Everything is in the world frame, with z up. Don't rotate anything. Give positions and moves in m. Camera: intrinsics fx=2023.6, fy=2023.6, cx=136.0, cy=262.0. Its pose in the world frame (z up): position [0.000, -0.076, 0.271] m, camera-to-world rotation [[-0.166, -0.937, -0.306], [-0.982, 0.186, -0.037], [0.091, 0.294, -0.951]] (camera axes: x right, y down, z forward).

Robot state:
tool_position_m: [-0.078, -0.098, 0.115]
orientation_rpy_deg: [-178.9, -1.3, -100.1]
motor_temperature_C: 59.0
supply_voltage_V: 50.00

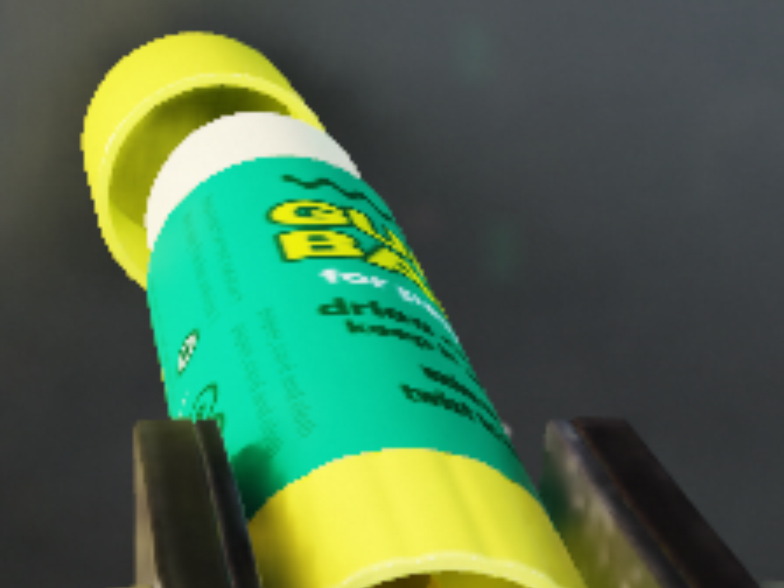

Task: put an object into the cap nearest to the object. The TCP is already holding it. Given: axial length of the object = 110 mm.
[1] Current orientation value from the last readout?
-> [-178.9, -1.3, -100.1]
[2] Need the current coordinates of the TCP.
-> [-0.078, -0.098, 0.115]
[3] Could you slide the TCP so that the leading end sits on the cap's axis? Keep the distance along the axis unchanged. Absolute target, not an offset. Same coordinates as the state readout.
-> [-0.076, -0.094, 0.115]
